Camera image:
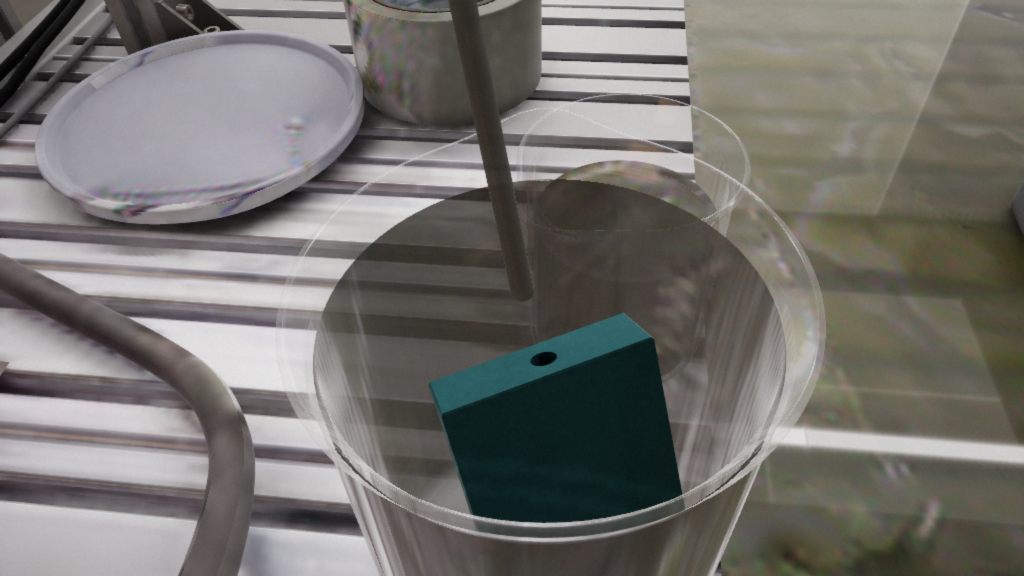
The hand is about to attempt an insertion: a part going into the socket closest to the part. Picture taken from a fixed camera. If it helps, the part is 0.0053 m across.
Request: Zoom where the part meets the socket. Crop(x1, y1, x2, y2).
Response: crop(410, 150, 660, 400)
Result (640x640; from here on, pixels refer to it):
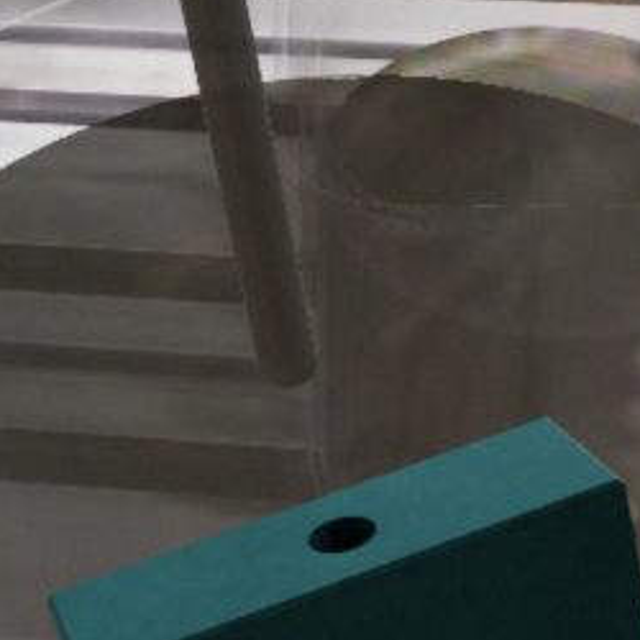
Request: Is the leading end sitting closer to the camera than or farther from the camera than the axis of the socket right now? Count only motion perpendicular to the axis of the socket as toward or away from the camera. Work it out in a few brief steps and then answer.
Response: Leading end at [292, 386], socket at [341, 534]
Gap along the axis ≈ 12.2 mm
Pushed straight in, it lands at [323, 504]
Its miss has a component of 33.6 px farther from the camera
Scale that way ≈ 5.27 px/mm
Offset = 33.6 / 5.27 = 6.4 mm
Final answer: Farther
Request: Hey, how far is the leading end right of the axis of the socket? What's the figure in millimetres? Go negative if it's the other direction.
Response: -1.0
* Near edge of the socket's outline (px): [346, 551]
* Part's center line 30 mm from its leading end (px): [225, 58]
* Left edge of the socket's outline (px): [307, 543]
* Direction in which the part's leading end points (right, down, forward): [0.19, 0.92, 0.35]
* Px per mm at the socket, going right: 11.3
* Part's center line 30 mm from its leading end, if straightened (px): [211, 64]
